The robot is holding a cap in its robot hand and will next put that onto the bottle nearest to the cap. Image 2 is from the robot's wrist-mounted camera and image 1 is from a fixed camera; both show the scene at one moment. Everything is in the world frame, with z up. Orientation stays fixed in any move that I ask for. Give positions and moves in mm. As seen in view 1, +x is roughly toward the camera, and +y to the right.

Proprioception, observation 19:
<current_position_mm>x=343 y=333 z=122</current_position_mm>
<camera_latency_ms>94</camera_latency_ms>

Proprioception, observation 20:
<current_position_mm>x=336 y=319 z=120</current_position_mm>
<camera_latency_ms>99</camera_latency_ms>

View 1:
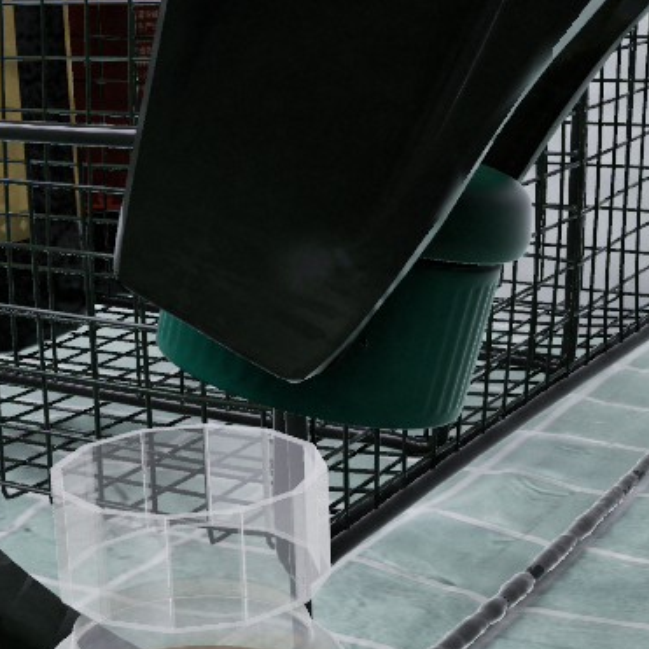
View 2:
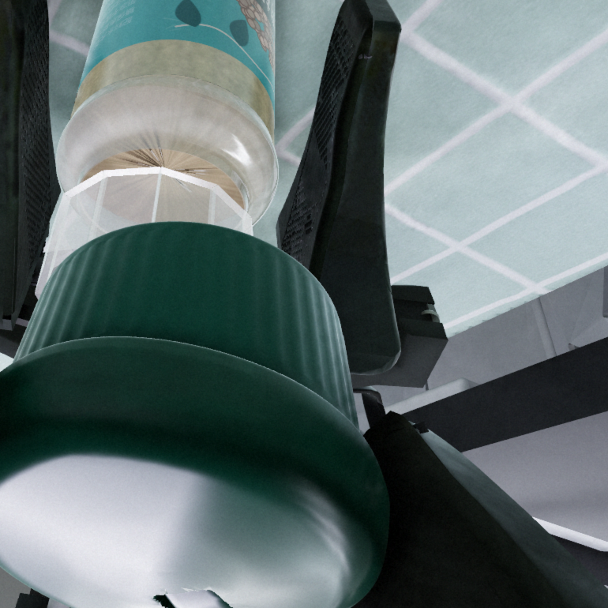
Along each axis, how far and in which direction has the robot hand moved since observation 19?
x=-7 y=-14 z=-2

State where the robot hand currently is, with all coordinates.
x=336 y=319 z=120

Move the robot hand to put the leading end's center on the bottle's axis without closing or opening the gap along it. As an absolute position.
x=327 y=306 z=120

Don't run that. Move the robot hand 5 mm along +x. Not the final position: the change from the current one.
x=5 y=0 z=0
